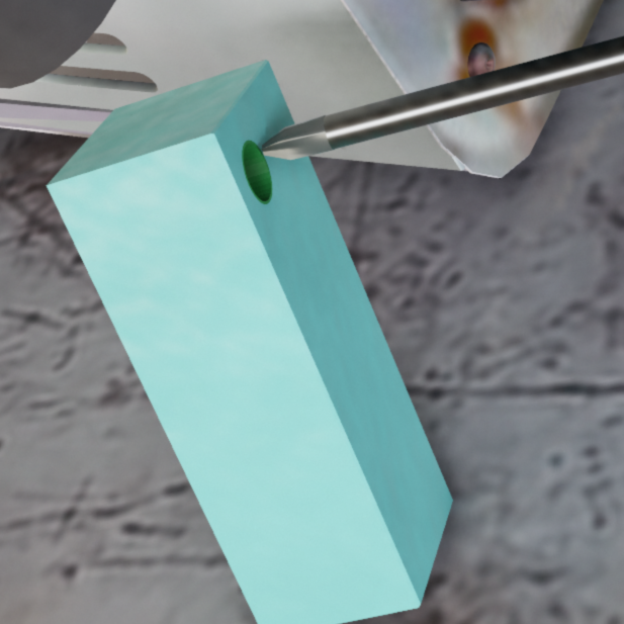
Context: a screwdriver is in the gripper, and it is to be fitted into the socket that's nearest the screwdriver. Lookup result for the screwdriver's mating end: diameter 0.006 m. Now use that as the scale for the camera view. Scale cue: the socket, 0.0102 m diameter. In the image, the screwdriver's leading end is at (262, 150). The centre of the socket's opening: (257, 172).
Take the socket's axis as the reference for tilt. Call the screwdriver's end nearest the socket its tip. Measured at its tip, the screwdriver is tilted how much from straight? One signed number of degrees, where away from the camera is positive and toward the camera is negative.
-6°
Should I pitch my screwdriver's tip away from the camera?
Yes.
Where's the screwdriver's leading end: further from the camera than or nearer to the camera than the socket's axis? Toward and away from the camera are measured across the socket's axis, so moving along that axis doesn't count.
Further
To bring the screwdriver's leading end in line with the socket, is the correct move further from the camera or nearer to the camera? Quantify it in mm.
Nearer, 2.6 mm
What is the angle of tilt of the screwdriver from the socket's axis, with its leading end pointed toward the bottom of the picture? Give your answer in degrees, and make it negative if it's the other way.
-2
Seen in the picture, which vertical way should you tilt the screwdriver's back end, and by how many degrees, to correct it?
Up, 2°
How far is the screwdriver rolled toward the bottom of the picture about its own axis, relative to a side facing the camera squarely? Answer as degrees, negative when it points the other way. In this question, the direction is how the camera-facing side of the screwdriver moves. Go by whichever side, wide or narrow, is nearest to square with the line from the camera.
29
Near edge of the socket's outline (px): (246, 175)
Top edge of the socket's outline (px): (248, 143)
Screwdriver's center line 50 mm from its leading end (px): (549, 74)
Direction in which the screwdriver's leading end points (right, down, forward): [-0.94, 0.22, 0.26]
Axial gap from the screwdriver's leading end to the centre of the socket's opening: 1.1 mm
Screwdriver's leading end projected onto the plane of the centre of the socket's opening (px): (257, 151)
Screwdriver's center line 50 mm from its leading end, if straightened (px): (541, 64)
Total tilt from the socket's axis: 6°
